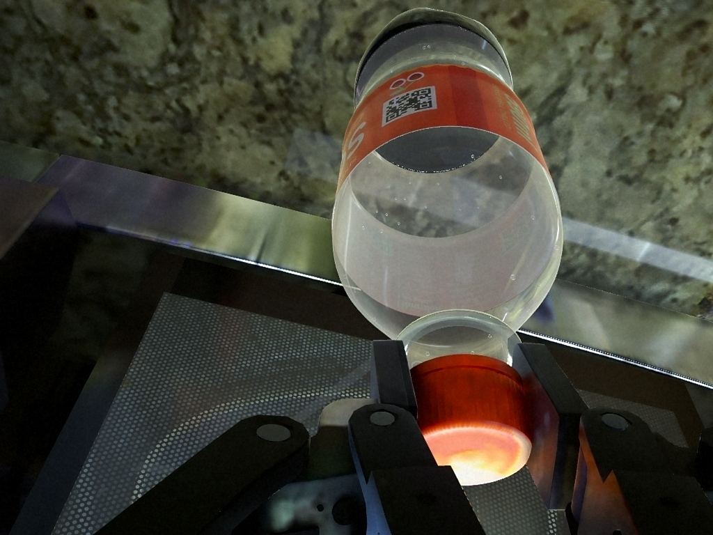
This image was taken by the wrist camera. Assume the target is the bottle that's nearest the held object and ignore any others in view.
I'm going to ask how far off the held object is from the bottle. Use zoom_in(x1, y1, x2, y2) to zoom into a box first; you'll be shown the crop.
zoom_in(370, 260, 610, 500)
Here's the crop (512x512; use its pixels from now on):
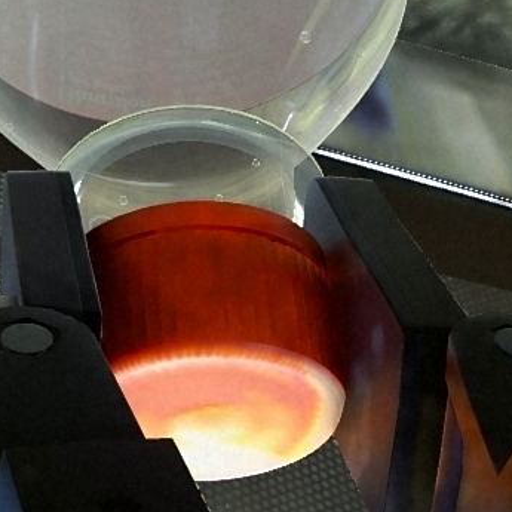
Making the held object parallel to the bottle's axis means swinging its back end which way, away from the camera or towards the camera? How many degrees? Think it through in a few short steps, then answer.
If it were straight, the held object would be seen about 46° from end-on
It's seen about 57° from end-on
Its back end leans 57 - 46 = 11° away from the camera, so its leading end points towards the camera
So: 11 deg towards
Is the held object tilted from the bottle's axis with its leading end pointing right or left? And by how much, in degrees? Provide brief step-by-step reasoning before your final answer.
Leading end at (190, 280)
10 mm back along its center line: (198, 361)
If it were straight, that would be at (197, 351)
The difference has a component of 0.6 px right
At about 9.68 px/mm, that's 0.6 / 9.68 = 0.1 mm
Its back end leans asin(0.1 / 10) = 1° that way, so its leading end points left
So: 1 deg left
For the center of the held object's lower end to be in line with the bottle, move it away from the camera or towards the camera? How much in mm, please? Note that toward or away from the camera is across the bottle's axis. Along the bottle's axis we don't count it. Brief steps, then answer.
Leading end at (190, 280), bottle at (185, 224)
Gap along the axis ≈ 8.9 mm
Pushed straight on, it lands at (185, 222)
Its miss has a component of 1.7 px towards the camera
Scale that way ≈ 6.34 px/mm
Offset = 1.7 / 6.34 = 0.3 mm
So: 0.3 mm away
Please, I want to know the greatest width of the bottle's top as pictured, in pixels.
291
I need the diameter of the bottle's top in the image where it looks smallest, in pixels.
207
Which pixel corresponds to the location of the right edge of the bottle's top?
(332, 214)
